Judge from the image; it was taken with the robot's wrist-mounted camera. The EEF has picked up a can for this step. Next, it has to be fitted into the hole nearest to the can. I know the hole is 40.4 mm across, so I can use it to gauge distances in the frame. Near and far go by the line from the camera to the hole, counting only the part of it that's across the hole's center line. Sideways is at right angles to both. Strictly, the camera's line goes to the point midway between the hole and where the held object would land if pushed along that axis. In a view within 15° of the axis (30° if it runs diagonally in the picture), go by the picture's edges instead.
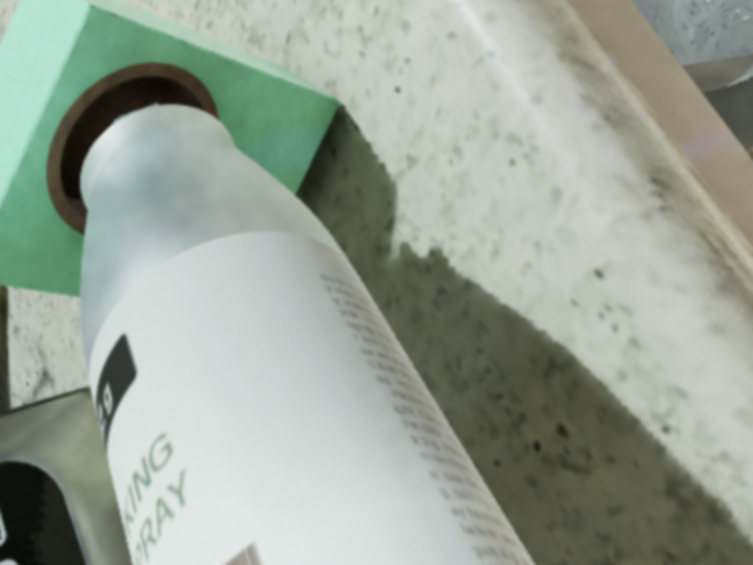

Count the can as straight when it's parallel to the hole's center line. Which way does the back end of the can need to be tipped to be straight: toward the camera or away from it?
The back end needs to be tipped away from the camera.
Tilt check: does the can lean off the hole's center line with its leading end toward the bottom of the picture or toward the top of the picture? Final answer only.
Up
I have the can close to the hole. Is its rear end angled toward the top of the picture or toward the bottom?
Bottom
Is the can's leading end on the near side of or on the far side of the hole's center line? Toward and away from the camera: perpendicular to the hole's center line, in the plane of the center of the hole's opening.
Near side
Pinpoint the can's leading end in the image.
(149, 149)
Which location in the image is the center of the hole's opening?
(137, 153)
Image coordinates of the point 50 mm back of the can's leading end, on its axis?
(206, 288)
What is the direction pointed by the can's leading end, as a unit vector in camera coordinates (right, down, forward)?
[-0.32, -0.48, 0.82]
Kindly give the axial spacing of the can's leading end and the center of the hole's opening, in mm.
8.6 mm
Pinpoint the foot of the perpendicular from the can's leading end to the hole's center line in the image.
(154, 168)
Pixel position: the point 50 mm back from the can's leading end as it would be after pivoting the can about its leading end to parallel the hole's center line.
(268, 249)
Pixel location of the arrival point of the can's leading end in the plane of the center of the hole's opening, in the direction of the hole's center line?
(132, 135)
